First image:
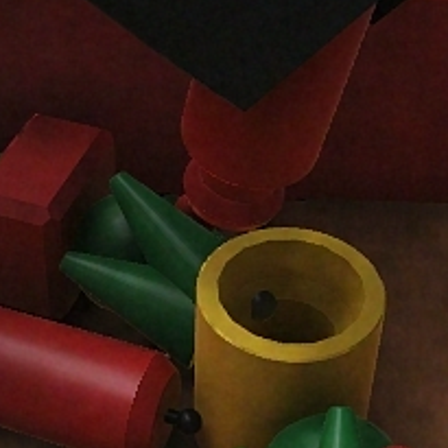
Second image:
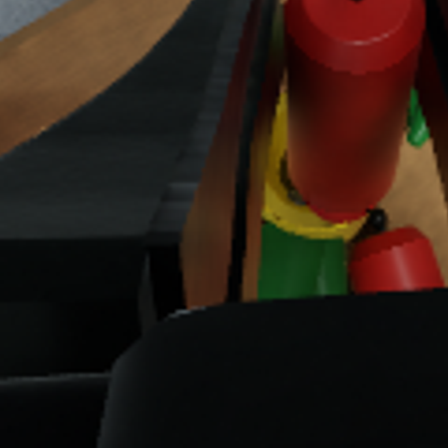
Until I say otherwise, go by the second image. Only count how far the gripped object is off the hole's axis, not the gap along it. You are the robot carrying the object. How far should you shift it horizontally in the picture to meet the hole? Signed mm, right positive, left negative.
-3.4 mm
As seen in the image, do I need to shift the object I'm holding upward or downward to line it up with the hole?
upward
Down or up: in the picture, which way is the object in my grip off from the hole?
down
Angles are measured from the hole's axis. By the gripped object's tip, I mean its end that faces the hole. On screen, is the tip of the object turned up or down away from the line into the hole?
down
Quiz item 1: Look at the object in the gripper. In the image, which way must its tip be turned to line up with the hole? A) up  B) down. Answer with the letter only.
A
